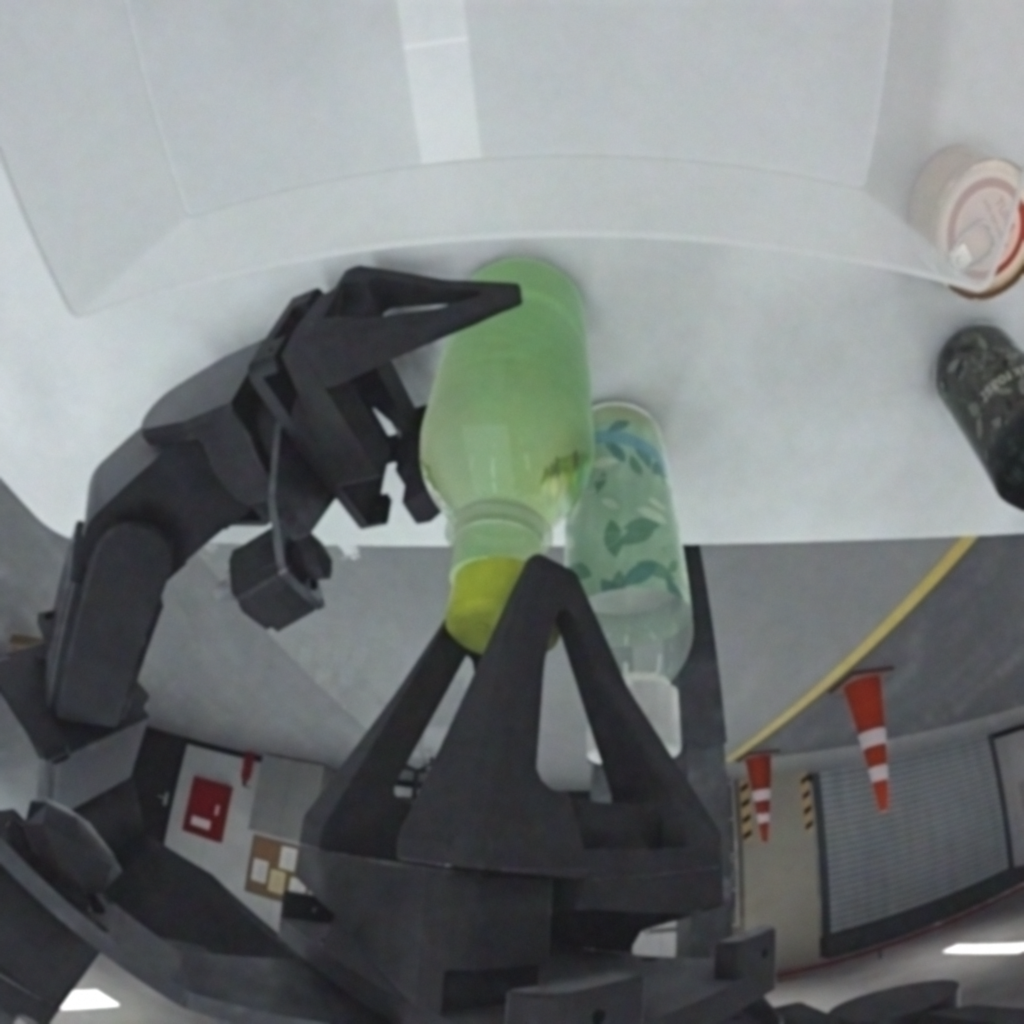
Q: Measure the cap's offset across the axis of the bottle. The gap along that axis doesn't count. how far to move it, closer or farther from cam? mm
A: farther, 5.6 mm
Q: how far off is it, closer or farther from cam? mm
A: closer, 5.6 mm
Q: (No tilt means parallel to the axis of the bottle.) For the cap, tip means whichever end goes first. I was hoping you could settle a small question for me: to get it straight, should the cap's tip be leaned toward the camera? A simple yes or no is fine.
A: Yes
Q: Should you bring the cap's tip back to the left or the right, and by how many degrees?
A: The left, 5°
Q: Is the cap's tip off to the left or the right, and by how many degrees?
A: The right, 5°
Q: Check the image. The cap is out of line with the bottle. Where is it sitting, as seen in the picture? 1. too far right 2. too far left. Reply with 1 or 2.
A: 1
